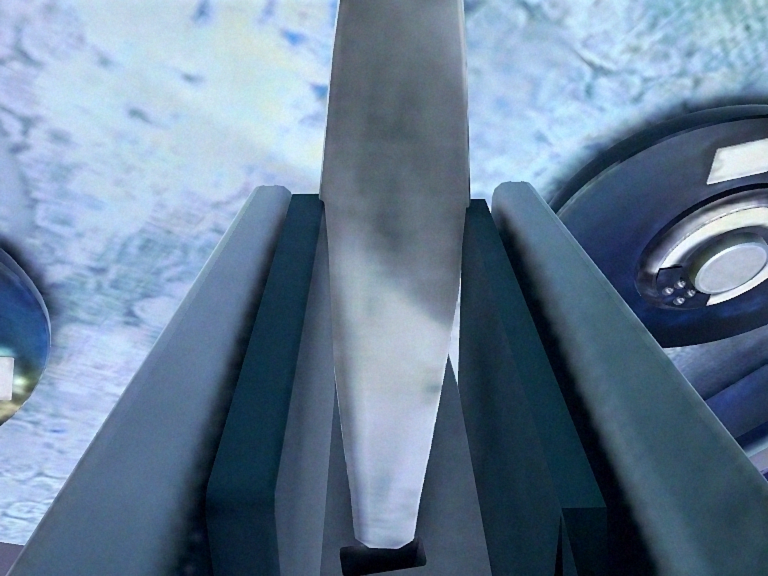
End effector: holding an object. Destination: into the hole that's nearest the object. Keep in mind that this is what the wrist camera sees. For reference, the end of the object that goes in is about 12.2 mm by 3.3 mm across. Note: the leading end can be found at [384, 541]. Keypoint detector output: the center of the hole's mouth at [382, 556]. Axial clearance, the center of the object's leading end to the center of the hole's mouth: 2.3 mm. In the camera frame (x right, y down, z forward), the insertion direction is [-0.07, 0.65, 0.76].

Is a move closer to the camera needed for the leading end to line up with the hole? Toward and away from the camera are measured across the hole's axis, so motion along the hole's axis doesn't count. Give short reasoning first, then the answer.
Leading end at [384, 541], hole at [382, 556]
Gap along the axis ≈ 2.3 mm
Pushed straight in, it lands at [383, 546]
Its miss has a component of 9.6 px farther from the camera
Scale that way ≈ 5.92 px/mm
Offset = 9.6 / 5.92 = 1.6 mm
Answer: Yes
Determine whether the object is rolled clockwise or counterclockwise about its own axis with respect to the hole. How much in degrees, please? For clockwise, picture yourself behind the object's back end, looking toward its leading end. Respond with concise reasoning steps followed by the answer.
Across its leading end, its midline runs from [361, 540] to [406, 541]
Matched to the hole, that would run from [361, 544] to [406, 537]
So it's rolled about 12° clockwise
Answer: Clockwise, 12°
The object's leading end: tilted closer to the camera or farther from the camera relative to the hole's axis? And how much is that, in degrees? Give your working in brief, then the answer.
If it were straight, the object would be seen about 23° from end-on
It's seen about 24° from end-on
Its back end leans 24 - 23 = 1° farther from the camera, so its leading end points closer to the camera
Answer: Closer, 1°
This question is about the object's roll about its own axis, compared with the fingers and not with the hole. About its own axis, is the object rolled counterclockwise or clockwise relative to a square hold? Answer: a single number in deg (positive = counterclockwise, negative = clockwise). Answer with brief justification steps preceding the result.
Across its leading end, its midline runs from [361, 540] to [406, 541]
Square in the fingers, that would run from [361, 541] to [406, 540]
So it's rolled about 2° clockwise
Answer: -2
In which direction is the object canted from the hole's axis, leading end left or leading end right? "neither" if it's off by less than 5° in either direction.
neither
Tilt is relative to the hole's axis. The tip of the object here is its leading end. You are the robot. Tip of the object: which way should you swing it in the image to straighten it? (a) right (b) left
b
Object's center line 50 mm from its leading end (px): [389, 358]
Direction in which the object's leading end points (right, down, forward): [-0.01, 0.66, 0.75]
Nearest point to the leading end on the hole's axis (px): [383, 550]
